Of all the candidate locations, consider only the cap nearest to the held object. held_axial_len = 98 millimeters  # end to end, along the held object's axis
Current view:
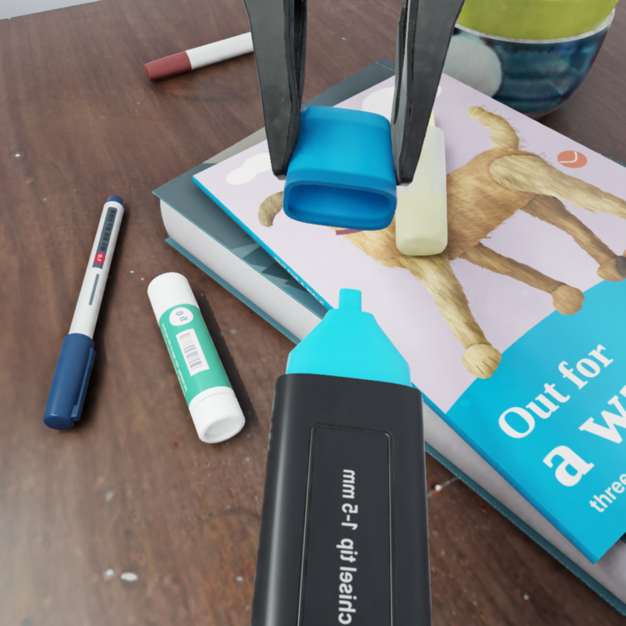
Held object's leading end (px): x=350, y=289
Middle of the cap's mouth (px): x=339, y=206
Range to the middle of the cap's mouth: 14.3 cm
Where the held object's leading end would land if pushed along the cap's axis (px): x=353, y=208
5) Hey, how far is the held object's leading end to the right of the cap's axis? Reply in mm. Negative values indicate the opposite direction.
3
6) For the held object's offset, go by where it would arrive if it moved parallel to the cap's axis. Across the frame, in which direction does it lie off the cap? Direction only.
right
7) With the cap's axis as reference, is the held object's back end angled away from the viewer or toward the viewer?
Away
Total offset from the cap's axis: 3 mm
